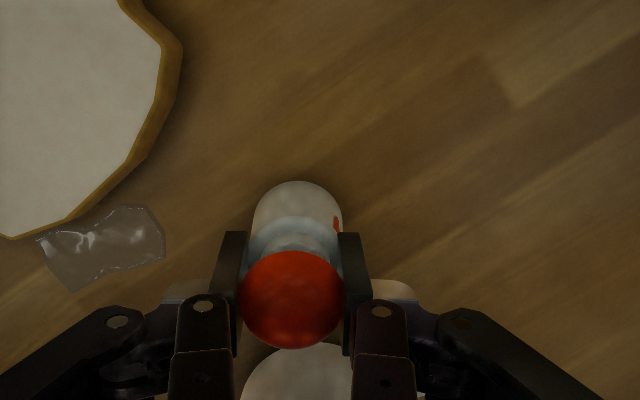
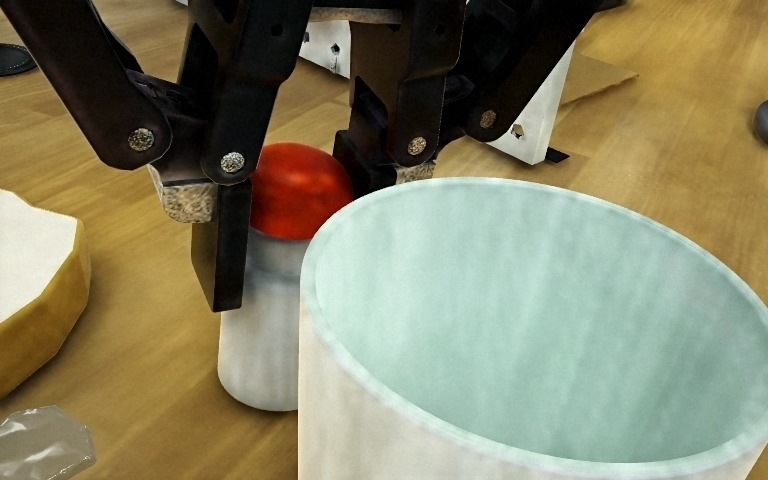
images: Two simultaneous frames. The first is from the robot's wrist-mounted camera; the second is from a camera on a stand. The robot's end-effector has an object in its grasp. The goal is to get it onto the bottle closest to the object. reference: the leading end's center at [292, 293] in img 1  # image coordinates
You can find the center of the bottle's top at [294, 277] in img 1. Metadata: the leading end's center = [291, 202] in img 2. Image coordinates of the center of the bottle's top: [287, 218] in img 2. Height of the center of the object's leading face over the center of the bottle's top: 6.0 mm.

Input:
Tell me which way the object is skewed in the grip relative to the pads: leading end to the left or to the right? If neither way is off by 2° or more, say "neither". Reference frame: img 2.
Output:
neither
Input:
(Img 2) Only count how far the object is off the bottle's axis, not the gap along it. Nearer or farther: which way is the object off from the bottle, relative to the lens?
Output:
Nearer
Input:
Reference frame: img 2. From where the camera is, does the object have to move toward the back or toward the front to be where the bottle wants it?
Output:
back
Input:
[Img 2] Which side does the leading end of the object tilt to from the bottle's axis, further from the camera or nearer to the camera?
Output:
Further
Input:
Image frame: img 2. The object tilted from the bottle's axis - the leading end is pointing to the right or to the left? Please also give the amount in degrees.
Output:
5° left
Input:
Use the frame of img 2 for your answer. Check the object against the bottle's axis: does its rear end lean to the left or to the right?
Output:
Right
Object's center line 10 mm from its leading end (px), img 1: [291, 315]
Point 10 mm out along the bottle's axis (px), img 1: [293, 292]
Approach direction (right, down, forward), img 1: [-0.02, -0.28, 0.96]
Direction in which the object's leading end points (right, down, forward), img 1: [-0.04, -0.42, 0.91]
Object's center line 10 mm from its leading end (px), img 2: [296, 168]
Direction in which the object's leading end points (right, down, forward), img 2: [-0.20, 0.76, 0.61]
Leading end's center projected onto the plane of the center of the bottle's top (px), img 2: [290, 223]
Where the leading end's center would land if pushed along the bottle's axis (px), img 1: [293, 284]
